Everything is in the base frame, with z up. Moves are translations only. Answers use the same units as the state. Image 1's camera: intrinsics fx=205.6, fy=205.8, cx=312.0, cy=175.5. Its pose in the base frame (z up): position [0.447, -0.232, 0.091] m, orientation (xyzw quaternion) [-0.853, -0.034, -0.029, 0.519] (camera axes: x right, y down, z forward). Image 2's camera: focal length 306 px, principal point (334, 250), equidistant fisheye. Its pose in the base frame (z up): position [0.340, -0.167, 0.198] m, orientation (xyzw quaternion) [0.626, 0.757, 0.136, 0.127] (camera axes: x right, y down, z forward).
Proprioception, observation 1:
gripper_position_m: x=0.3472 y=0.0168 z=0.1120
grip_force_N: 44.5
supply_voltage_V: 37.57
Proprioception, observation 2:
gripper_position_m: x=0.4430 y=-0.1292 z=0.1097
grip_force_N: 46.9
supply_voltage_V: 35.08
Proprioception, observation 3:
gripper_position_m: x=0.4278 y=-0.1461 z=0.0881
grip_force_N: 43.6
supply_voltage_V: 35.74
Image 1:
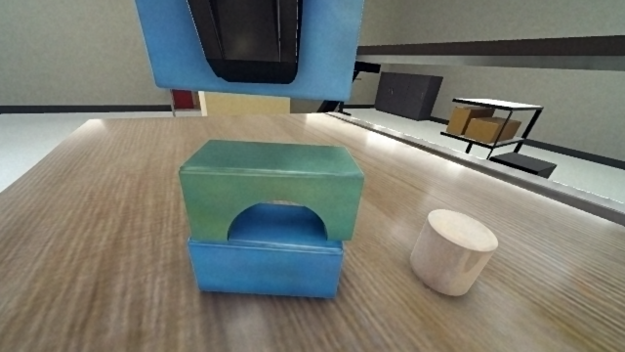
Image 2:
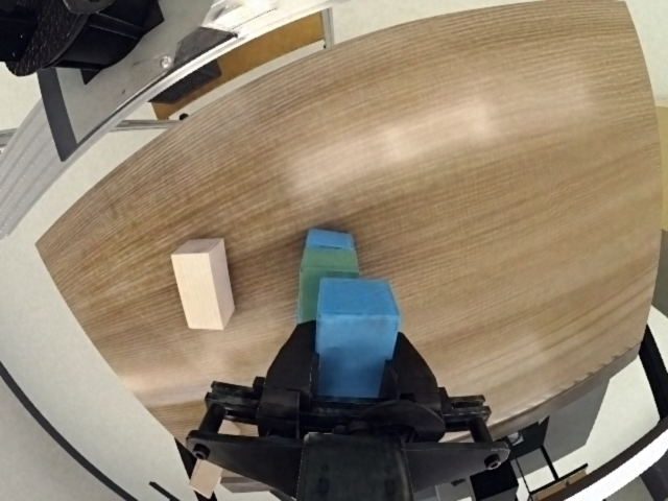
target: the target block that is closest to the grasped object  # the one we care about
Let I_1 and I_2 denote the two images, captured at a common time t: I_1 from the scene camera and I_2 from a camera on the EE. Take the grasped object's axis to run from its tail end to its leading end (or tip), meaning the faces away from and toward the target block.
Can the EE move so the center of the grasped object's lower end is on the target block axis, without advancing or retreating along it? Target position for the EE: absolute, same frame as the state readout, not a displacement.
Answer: x=0.4359 y=-0.1564 z=0.0881
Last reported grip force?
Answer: 43.6 N
